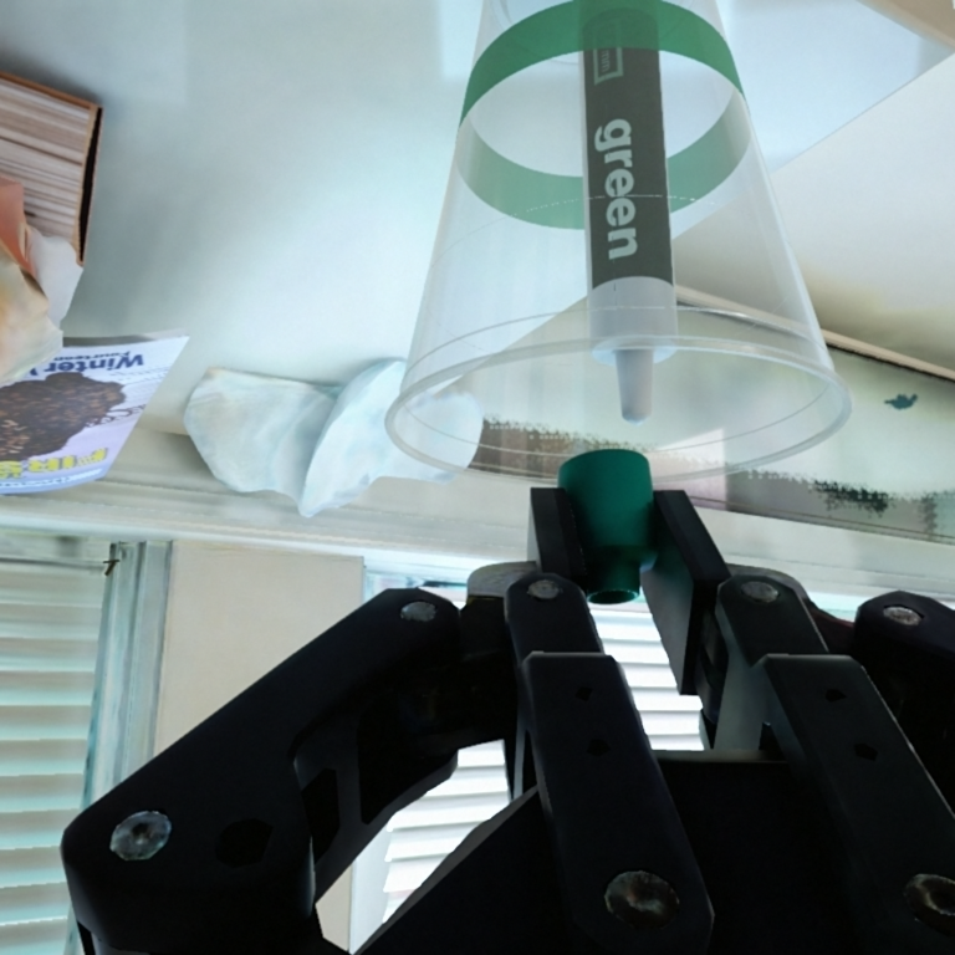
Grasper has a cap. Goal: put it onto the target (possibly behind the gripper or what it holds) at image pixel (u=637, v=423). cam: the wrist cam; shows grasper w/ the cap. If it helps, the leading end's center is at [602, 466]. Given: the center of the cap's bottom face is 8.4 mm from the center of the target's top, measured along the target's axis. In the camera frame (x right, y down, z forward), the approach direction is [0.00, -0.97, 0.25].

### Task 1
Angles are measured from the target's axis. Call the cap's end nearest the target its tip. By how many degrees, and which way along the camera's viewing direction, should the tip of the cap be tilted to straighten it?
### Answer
12° toward the camera
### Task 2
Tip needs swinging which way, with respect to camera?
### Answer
Toward the camera.
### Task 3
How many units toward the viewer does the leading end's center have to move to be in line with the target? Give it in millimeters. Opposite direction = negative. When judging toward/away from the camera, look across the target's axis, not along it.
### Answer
1.1
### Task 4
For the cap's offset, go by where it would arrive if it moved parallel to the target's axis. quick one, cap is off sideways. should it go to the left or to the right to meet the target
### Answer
to the right
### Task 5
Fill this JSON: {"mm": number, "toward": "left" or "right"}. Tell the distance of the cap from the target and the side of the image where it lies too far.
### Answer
{"mm": 7.1, "toward": "left"}
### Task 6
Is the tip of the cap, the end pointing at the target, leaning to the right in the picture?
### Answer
No
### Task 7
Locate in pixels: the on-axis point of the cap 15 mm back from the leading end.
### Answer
[607, 536]
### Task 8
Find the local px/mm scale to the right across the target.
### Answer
5.1
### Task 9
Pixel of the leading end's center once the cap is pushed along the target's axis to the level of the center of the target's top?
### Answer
[601, 426]
